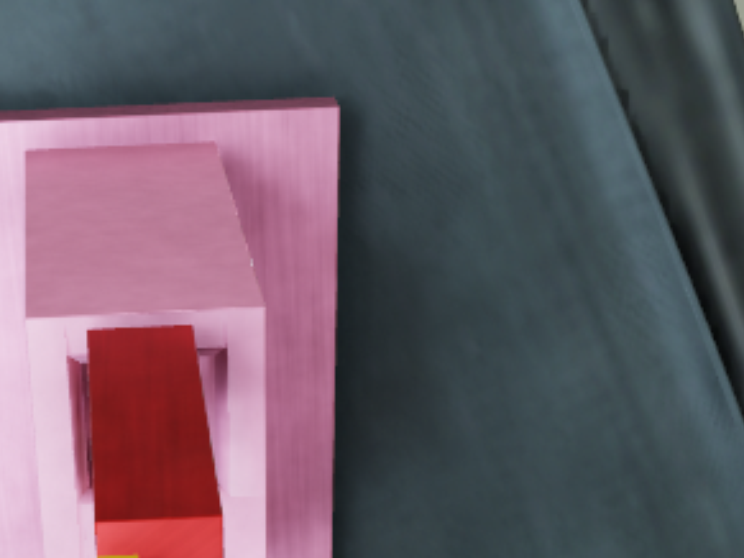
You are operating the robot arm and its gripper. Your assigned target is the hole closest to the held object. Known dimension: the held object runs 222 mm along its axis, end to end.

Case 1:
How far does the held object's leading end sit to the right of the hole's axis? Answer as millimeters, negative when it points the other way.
-0.2
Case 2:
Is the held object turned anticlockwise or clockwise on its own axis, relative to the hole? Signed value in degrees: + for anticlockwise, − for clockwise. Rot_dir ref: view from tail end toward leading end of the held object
0
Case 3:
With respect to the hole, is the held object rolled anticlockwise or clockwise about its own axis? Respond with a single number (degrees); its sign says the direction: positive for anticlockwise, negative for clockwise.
0
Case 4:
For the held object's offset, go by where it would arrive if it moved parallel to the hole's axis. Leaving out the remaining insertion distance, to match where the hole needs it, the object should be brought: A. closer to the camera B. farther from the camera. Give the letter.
B
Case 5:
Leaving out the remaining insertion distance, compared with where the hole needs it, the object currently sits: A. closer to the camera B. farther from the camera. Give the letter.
A
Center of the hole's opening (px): [150, 427]
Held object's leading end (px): [142, 377]
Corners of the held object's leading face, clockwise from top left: [86, 328], [193, 323], [195, 424], [92, 429]
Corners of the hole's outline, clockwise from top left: [70, 358], [224, 350], [226, 493], [79, 501]
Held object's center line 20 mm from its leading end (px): [147, 435]
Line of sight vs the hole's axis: 23°
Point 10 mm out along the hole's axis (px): [154, 455]
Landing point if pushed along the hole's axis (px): [141, 374]
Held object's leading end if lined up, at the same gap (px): [150, 430]
